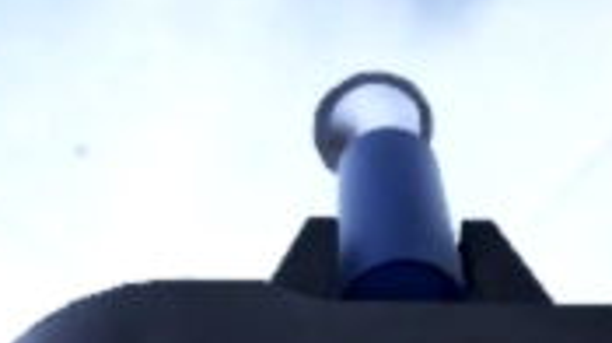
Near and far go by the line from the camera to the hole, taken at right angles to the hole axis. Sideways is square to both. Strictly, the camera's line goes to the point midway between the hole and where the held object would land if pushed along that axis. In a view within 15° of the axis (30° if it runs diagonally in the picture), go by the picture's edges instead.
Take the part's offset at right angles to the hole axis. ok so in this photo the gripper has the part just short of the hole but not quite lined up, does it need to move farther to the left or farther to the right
farther to the right
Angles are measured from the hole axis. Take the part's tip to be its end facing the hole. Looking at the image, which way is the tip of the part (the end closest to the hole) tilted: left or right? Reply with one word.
right
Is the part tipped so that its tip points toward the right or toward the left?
Its tip points toward the right.
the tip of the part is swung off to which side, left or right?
right
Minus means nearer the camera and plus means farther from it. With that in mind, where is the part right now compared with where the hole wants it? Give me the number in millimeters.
-3.5 mm
